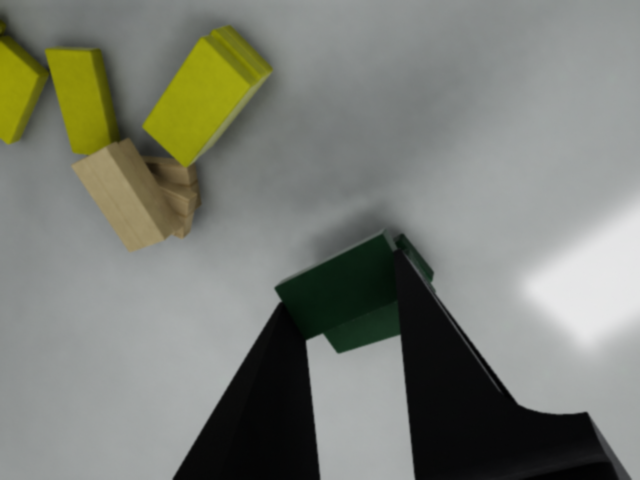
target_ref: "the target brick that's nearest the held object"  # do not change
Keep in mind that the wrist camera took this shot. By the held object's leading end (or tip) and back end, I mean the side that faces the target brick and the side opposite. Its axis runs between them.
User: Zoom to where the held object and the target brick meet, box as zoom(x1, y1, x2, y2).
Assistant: zoom(180, 90, 520, 430)
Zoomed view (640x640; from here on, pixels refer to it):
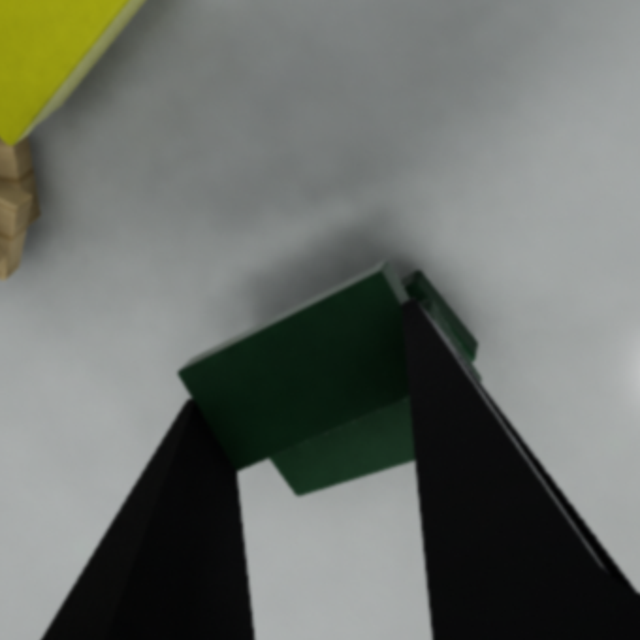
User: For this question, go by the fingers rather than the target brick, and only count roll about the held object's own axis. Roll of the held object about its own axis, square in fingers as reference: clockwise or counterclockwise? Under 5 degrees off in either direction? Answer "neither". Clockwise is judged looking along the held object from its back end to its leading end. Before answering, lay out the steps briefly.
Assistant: Across its leading end, its midline runs from [284, 311] to [343, 413]
Square in the fingers, that would run from [284, 310] to [342, 414]
So it's rolled about 1° counterclockwise
=> neither
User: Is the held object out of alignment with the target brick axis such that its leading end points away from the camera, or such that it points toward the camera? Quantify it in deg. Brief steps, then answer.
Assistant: If it were straight, the held object would be seen about 37° from end-on
It's seen about 26° from end-on
Its back end leans 37 - 26 = 11° toward the camera, so its leading end points away from the camera
=> away, 11 degrees
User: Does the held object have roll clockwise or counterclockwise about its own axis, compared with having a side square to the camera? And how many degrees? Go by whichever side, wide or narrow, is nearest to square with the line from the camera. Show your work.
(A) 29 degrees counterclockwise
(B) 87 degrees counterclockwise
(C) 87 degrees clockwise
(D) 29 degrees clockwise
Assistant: Across its leading end, its midline runs from [284, 311] to [343, 413]
Square to the camera, that would run from [264, 329] to [364, 396]
So it's rolled about 29° clockwise
=> D
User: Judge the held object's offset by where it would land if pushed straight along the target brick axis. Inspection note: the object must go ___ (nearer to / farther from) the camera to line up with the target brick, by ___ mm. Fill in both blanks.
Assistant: Farther from, 16.6 mm
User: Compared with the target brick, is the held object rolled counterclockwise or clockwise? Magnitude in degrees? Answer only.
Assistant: counterclockwise, 1 degree
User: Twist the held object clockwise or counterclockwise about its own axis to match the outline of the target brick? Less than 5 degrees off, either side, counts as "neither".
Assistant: neither
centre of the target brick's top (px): [355, 431]
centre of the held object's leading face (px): [314, 362]
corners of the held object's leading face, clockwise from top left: [189, 358], [388, 259], [449, 367], [247, 455]
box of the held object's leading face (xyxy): [189, 259, 449, 455]
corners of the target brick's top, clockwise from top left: [238, 421], [425, 351], [483, 443], [296, 500]
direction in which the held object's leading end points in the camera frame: [0.29, -0.29, 0.91]
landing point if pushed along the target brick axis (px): [322, 342]
